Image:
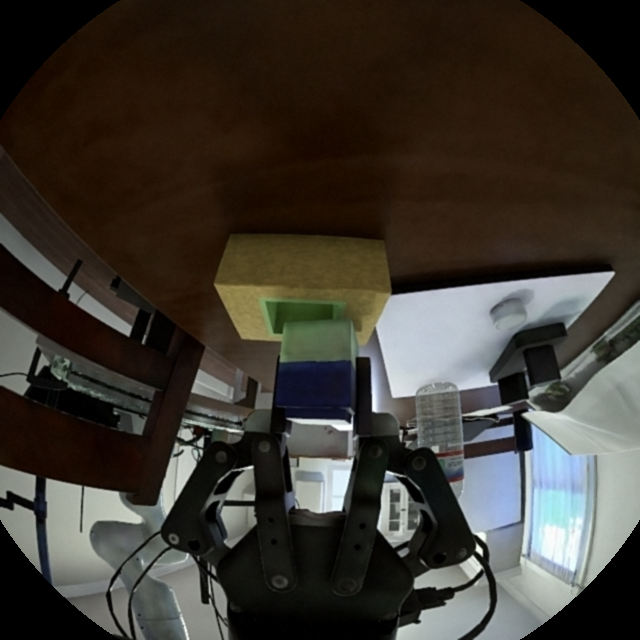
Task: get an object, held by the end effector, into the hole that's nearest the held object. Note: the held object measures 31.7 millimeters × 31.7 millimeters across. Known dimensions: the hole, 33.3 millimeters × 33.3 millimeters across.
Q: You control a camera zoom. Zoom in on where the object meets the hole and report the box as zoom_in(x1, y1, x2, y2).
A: zoom_in(210, 260, 440, 490)
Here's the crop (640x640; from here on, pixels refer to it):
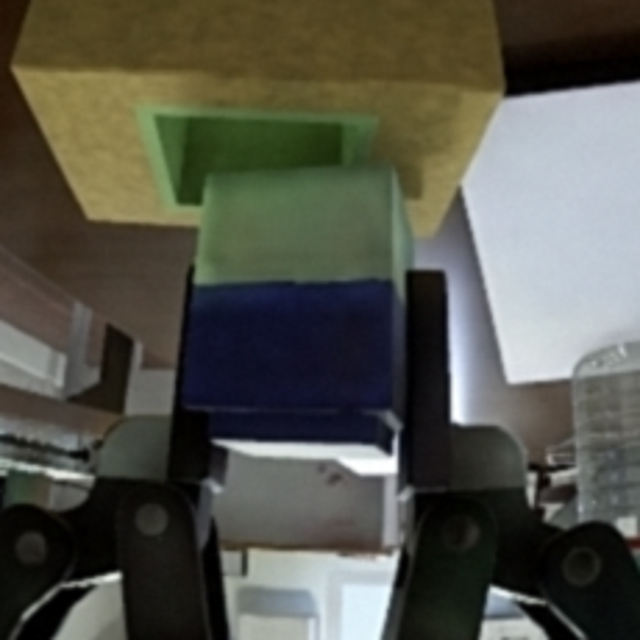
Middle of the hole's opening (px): x=257, y=169
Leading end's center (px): x=317, y=207
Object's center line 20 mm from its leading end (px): x=312, y=313
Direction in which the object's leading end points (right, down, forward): [0.05, -0.89, 0.46]
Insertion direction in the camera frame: [0.03, -0.88, 0.48]
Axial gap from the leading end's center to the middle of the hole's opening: 5.0 mm
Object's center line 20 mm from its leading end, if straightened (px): x=314, y=312
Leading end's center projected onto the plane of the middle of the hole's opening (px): x=318, y=182

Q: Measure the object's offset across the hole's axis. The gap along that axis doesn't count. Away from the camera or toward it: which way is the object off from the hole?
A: away

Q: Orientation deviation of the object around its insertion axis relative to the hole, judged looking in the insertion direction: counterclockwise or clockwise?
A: counterclockwise

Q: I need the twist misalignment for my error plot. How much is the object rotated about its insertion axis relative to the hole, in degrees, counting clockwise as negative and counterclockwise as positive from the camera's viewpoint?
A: 16°

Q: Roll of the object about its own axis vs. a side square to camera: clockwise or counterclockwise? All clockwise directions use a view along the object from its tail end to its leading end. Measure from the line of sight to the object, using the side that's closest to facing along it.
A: Counterclockwise

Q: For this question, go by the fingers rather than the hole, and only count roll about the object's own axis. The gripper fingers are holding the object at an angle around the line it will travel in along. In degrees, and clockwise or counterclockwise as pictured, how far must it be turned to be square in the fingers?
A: 12 degrees, clockwise
